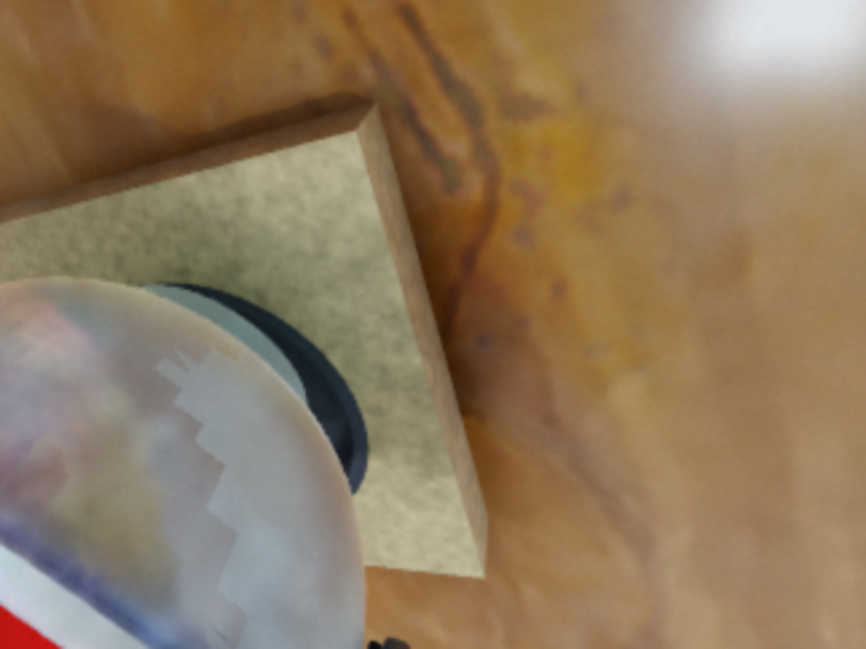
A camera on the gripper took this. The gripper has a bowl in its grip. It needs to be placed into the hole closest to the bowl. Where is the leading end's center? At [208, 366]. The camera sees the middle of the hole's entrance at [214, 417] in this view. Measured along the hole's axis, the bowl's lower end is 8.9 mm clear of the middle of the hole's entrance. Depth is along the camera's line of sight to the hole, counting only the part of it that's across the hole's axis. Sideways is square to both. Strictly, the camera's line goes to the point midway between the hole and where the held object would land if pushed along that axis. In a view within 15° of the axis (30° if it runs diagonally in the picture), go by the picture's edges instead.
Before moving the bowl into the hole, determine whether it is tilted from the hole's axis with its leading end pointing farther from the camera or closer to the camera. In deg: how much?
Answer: closer, 14°
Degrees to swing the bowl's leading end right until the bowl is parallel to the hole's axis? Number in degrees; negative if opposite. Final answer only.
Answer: -1
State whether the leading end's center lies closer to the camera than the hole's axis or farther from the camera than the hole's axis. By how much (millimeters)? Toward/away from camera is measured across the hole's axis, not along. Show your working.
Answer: Leading end at [208, 366], hole at [214, 417]
Gap along the axis ≈ 8.9 mm
Pushed straight in, it lands at [222, 345]
Its miss has a component of 64.8 px closer to the camera
Scale that way ≈ 2.44 px/mm
Offset = 64.8 / 2.44 = 26.6 mm
Final answer: closer, 26.6 mm
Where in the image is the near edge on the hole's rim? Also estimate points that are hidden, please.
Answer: [273, 327]
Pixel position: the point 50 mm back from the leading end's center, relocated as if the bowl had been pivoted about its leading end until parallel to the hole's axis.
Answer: [97, 532]
